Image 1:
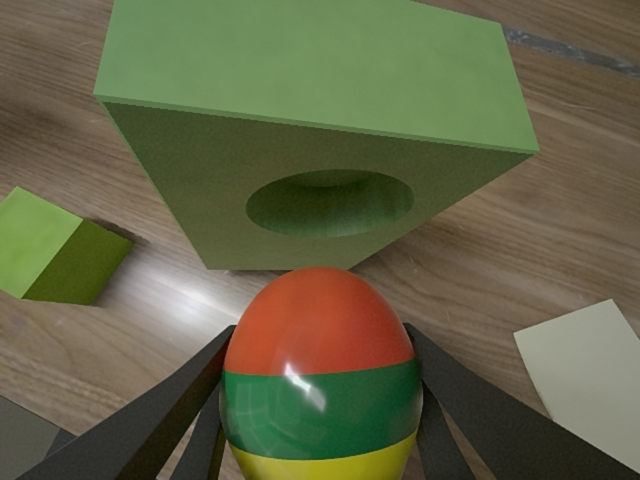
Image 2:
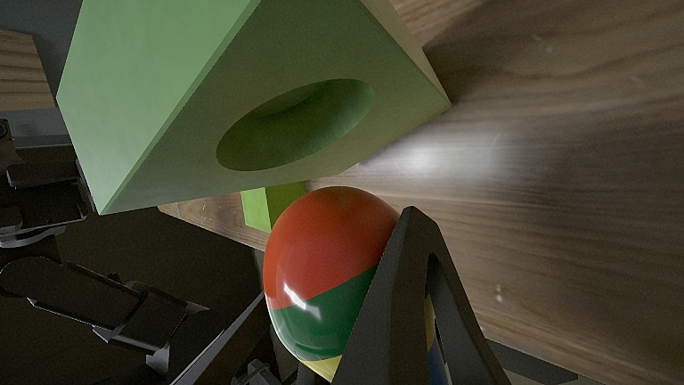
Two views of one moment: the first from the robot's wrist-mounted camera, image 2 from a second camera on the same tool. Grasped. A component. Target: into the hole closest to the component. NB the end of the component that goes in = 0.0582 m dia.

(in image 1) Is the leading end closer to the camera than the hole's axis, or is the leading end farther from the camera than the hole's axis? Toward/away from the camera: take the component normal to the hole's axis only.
closer
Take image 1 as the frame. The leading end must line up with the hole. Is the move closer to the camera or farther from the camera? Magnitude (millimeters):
farther, 4.1 mm
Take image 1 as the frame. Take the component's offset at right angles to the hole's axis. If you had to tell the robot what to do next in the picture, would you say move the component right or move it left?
I'd say move it right.
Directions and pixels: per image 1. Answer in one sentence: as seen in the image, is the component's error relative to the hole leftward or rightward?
Its error is leftward.
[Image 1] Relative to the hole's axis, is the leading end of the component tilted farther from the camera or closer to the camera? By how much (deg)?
closer, 1°
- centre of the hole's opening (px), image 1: [329, 212]
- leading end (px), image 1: [315, 268]
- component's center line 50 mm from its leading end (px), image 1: [323, 432]
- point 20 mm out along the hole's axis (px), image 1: [332, 263]
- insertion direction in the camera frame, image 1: [-0.05, -0.96, 0.29]
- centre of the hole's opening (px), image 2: [300, 134]
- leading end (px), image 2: [308, 193]
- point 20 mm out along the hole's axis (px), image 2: [322, 180]
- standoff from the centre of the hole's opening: 22.2 mm
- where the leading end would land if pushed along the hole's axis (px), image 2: [285, 143]
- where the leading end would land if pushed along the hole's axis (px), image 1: [313, 209]
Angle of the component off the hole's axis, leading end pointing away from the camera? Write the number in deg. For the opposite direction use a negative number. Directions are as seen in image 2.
0
